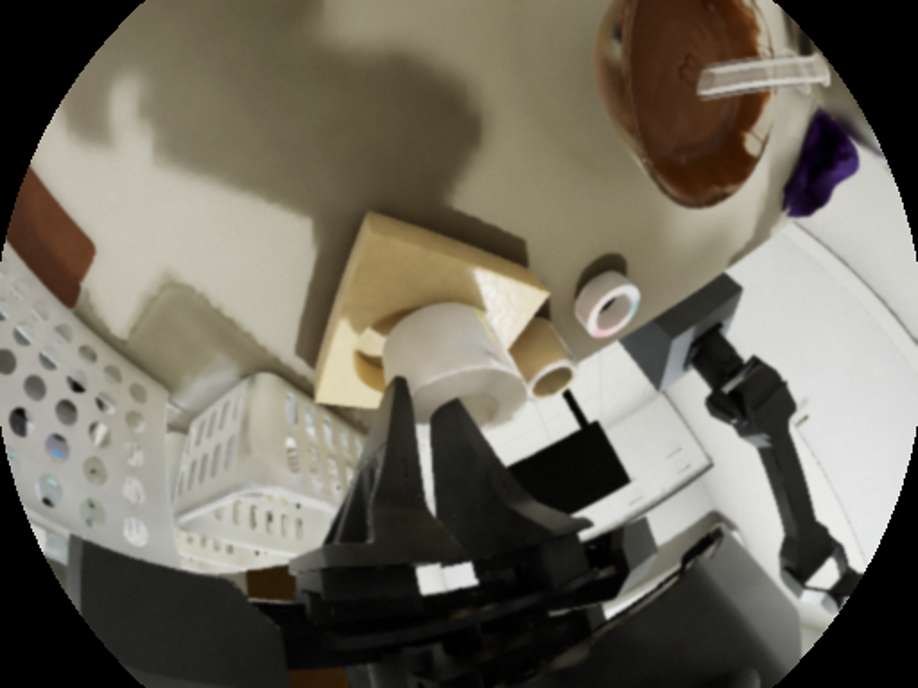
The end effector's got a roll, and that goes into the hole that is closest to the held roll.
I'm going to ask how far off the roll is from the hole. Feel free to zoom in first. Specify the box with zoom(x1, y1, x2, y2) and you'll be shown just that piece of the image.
zoom(320, 180, 580, 440)
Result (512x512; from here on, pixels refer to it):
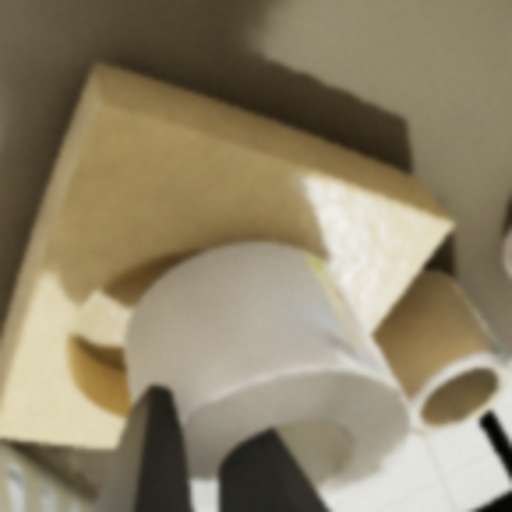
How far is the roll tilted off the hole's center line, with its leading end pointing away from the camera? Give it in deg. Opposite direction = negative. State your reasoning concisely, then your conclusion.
Leading end at (239, 338)
20 mm back along its center line: (259, 394)
If it were straight, that would be at (260, 396)
The difference has a component of 2.5 px towards the camera
At about 2.49 px/mm, that's 2.5 / 2.49 = 1.0 mm
Its rear end leans asin(1.0 / 20) = 3° that way, so its leading end points away from the camera
Final answer: +3
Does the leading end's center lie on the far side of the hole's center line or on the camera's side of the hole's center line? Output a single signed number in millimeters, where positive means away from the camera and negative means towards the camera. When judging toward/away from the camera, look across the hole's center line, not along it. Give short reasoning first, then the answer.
Leading end at (239, 338), hole at (187, 347)
Gap along the axis ≈ 3.4 mm
Pushed straight in, it lands at (236, 329)
Its miss has a component of 3.0 px towards the camera
Scale that way ≈ 2.57 px/mm
Offset = 3.0 / 2.57 = 1.2 mm
Final answer: -1.2
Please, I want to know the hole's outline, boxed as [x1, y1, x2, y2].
[65, 250, 303, 423]
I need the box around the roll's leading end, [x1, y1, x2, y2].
[124, 242, 348, 413]
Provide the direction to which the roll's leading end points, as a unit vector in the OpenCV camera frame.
[-0.27, -0.65, 0.71]
